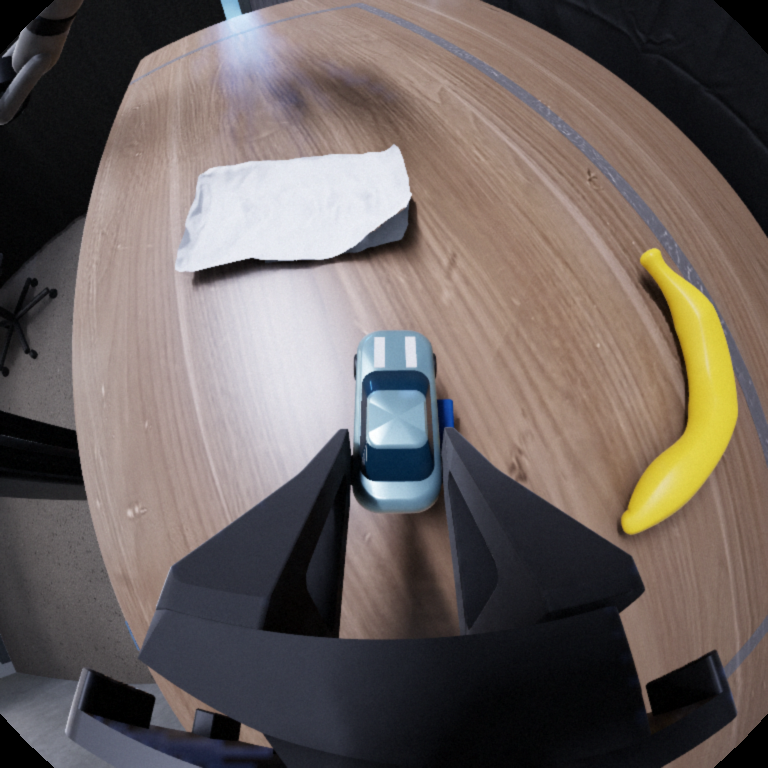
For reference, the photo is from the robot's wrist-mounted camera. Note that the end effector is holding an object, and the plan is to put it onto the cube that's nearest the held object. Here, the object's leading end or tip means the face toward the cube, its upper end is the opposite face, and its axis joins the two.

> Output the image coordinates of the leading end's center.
(395, 421)

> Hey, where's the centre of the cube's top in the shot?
(425, 428)

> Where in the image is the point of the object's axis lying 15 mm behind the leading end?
(396, 404)

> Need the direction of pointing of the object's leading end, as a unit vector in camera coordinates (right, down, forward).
[0.02, 0.47, 0.88]

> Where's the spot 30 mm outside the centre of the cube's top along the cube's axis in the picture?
(433, 416)

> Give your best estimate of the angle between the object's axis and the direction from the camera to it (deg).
22

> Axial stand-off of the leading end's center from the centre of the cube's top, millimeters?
Can't tell exactly when looking along the axis: roughly 9 to 25 mm. A look from the side would help.

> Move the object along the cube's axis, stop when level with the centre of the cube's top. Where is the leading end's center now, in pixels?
(395, 425)

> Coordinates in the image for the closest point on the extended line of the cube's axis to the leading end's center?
(427, 424)

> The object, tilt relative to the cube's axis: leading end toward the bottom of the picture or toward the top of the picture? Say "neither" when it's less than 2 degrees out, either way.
down

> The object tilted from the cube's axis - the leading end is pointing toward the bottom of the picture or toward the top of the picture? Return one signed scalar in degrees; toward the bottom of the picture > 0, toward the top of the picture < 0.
13

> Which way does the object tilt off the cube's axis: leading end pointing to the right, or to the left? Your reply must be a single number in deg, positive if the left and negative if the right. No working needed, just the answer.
1

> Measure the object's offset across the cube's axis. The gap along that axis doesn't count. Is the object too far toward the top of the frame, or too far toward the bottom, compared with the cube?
Too far toward the top

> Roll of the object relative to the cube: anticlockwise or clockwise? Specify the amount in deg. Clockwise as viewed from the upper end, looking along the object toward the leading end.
1 degree clockwise

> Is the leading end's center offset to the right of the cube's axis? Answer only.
no

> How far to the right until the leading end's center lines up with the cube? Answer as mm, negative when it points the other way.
13
